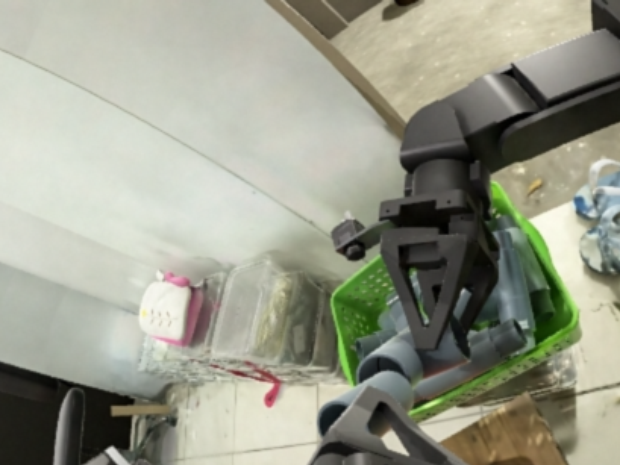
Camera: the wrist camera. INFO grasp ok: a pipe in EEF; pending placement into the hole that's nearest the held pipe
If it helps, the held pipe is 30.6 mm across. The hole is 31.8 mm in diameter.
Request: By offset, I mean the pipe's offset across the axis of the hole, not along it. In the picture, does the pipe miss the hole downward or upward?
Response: It misses downward in the picture.
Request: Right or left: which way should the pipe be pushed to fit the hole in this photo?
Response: It should be pushed to the left.
